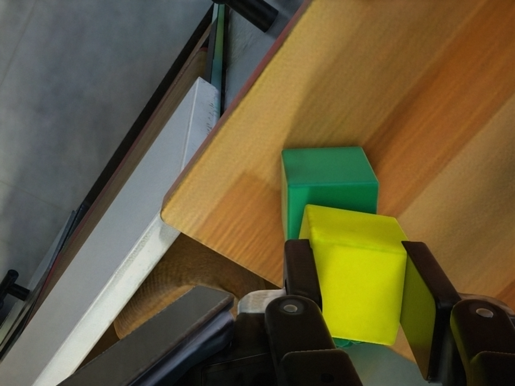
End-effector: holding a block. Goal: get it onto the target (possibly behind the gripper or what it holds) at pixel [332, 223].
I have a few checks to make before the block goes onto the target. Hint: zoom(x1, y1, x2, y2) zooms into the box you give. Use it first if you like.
zoom(250, 120, 510, 380)
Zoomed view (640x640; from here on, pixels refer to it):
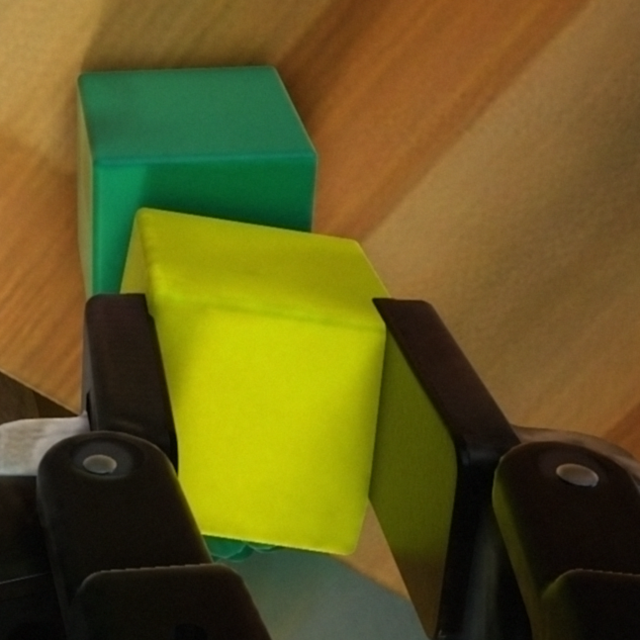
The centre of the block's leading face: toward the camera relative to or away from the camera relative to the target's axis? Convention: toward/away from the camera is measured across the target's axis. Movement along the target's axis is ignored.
Away
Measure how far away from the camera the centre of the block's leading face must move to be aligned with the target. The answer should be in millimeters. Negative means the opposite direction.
-7
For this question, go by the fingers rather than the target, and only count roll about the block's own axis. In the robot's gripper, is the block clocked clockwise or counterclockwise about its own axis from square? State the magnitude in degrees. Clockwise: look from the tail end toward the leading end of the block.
8 degrees clockwise
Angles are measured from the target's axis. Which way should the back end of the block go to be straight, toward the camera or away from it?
Away from the camera, by 10°.
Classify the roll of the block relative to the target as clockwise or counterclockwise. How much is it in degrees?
11 degrees clockwise
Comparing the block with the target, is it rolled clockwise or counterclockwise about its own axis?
Clockwise
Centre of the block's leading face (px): [225, 324]
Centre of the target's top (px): [202, 255]
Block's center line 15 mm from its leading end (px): [240, 374]
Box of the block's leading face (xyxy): [96, 203, 359, 438]
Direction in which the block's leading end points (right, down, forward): [0.01, -0.31, 0.95]
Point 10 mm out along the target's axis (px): [214, 295]
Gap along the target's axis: 6 mm
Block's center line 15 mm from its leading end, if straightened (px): [245, 392]
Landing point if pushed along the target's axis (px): [218, 299]
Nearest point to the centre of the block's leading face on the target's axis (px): [210, 279]
